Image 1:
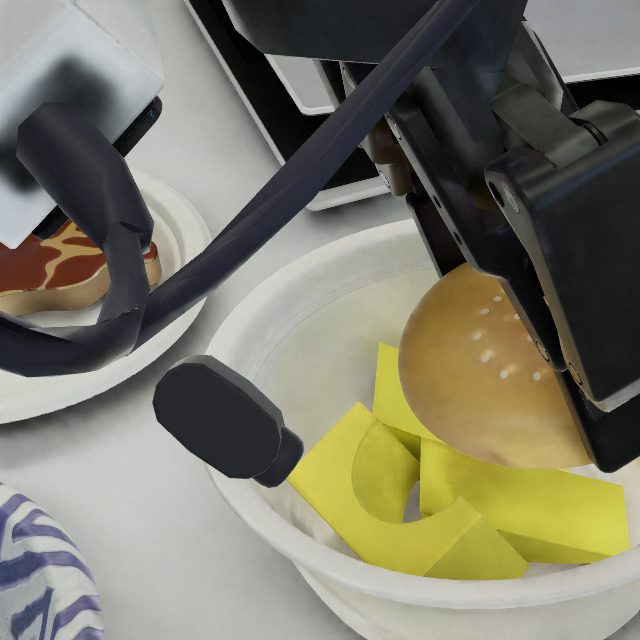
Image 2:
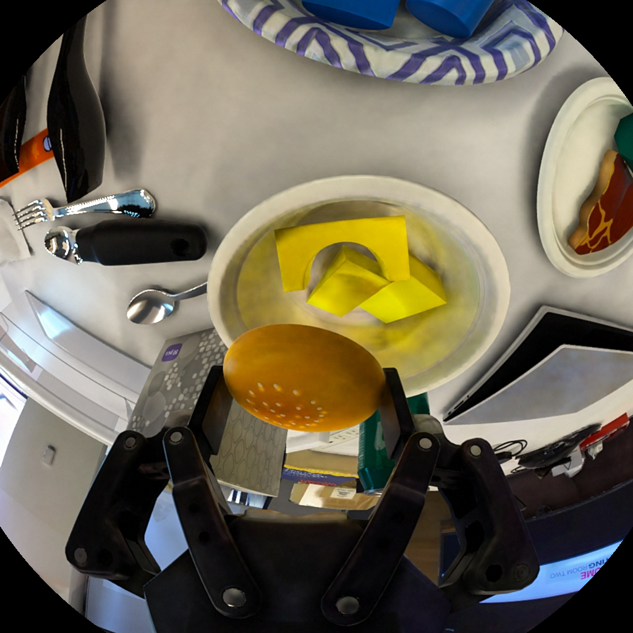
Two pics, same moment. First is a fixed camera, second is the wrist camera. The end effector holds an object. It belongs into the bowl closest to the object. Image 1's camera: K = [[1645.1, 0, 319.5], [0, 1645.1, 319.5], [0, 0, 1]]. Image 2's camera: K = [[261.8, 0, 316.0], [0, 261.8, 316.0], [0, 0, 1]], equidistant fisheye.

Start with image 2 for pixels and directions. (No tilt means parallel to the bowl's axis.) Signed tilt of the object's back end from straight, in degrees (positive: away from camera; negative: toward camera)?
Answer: -3°

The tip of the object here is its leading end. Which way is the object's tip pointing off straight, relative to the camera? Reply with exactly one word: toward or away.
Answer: away

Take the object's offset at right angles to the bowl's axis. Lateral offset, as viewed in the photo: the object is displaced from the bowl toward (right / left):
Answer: Left

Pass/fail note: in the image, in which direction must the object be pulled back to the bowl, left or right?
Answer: Right

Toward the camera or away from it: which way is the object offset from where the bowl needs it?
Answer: Away

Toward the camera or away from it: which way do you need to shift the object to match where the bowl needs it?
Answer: Toward

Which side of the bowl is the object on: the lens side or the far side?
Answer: the far side
